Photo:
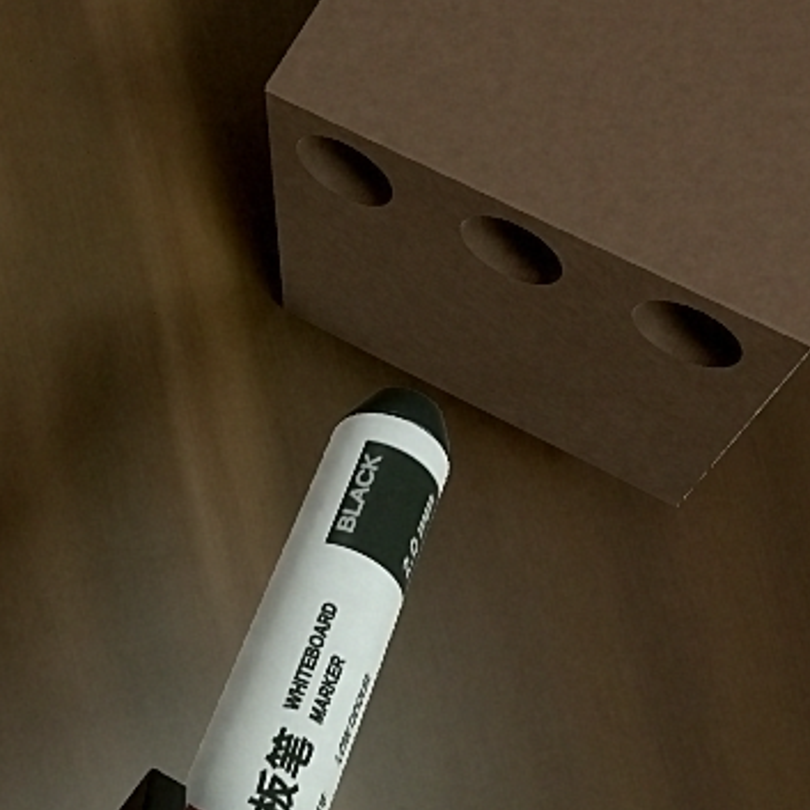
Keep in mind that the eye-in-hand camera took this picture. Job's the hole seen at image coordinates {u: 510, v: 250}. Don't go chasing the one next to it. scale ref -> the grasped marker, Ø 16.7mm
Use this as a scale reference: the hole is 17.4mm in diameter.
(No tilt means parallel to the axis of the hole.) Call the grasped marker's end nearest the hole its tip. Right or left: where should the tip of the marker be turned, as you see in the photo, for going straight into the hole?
right
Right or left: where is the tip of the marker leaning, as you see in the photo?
left
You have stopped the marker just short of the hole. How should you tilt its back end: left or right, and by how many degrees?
Left, 6.6°
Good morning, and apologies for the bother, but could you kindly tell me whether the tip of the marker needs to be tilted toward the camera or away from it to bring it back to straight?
Toward
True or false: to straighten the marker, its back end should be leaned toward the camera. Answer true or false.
false
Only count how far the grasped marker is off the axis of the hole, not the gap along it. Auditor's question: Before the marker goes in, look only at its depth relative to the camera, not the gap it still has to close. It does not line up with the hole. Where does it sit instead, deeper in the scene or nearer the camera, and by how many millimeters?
Nearer the camera, 13.1 mm
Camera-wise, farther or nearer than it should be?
Nearer
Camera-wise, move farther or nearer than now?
Farther
